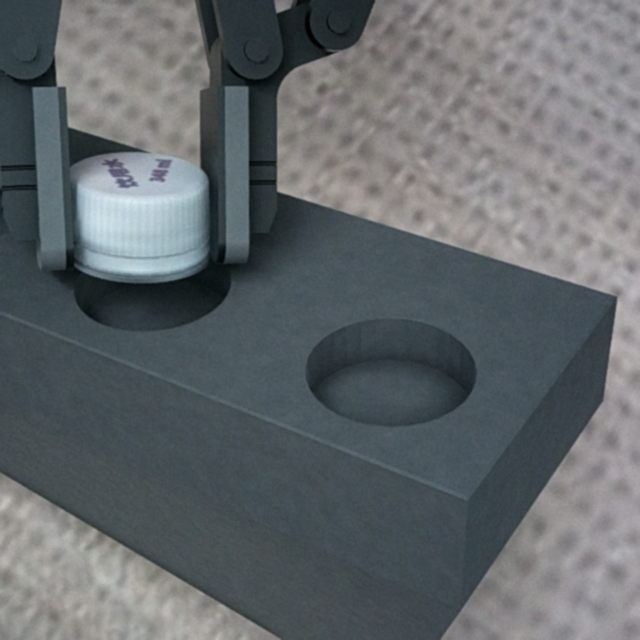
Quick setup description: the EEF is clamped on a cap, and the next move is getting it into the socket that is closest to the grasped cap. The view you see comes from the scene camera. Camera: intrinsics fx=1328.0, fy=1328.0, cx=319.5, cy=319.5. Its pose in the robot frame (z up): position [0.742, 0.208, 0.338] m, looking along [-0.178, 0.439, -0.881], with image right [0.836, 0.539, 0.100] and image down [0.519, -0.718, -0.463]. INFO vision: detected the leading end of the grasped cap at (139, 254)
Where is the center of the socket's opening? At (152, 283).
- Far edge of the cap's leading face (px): (134, 228)
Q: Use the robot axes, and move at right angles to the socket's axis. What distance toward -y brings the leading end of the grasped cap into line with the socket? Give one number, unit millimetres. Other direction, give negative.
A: 0
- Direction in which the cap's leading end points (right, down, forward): [-0.07, 0.90, 0.42]
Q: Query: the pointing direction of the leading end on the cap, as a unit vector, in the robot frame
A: [0.33, -0.50, -0.80]
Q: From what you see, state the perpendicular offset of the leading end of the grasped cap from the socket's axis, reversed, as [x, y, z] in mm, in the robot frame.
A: [2.6, 0.4, 0.8]
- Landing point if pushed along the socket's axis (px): (142, 280)
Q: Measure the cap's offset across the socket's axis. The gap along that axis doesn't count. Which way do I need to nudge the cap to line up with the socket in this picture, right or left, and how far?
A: Right, 2 mm
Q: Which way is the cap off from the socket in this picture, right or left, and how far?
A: Left, 2 mm
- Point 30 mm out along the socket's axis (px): (138, 165)
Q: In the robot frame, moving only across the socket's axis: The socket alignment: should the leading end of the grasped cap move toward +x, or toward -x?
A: +x
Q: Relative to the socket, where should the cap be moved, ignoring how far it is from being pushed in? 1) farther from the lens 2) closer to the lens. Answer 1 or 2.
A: 2
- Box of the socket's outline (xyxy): [74, 240, 230, 331]
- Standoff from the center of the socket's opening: 7 mm
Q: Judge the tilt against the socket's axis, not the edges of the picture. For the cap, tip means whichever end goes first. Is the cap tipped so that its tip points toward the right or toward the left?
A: Its tip points toward the left.
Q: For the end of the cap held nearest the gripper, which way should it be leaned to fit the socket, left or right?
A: left
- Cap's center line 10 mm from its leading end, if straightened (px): (134, 215)
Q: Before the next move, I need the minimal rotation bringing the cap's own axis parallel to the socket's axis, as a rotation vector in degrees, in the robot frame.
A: [12, 2, 4]
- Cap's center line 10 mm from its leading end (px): (139, 211)
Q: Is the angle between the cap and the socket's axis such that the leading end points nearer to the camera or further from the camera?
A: Nearer
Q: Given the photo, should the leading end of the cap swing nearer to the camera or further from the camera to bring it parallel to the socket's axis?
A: Further
